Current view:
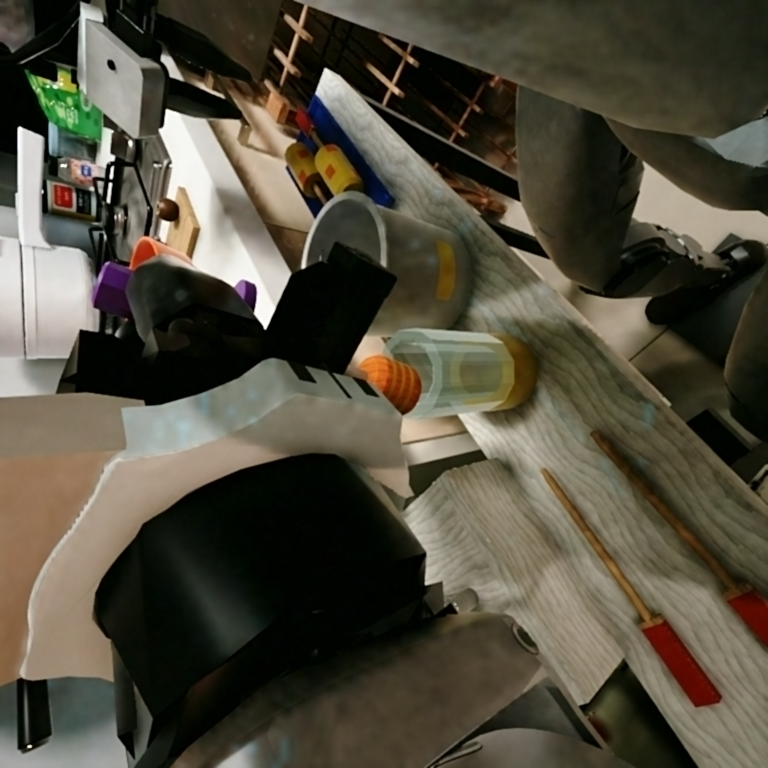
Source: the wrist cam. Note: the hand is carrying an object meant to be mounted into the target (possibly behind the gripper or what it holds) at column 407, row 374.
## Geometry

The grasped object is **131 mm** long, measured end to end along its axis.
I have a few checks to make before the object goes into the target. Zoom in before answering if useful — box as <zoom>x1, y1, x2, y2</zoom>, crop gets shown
<zoom>310, 280, 500, 470</zoom>
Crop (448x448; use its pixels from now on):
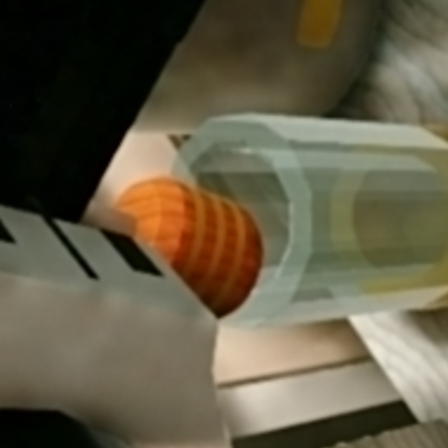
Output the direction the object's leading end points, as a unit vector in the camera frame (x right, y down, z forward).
[0.80, 0.29, 0.53]
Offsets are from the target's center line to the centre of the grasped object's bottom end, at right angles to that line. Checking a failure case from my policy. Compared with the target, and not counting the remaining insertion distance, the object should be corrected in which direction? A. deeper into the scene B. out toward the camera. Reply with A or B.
A
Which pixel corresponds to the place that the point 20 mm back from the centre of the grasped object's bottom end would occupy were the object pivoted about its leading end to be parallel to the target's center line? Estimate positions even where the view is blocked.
[157, 273]
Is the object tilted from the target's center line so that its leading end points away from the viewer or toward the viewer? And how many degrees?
Toward, 7°
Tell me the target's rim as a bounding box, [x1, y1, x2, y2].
[178, 142, 289, 300]
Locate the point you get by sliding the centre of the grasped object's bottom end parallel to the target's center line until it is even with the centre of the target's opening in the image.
[251, 266]
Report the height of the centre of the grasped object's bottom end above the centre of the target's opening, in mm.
6.4 mm
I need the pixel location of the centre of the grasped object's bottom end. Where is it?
[230, 268]
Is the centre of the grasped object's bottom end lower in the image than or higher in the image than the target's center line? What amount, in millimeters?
Lower, 9.8 mm
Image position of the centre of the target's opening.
[230, 222]
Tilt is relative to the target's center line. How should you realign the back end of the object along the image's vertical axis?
Tilt it down
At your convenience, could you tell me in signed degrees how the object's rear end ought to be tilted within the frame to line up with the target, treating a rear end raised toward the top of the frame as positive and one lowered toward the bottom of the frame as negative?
-19°
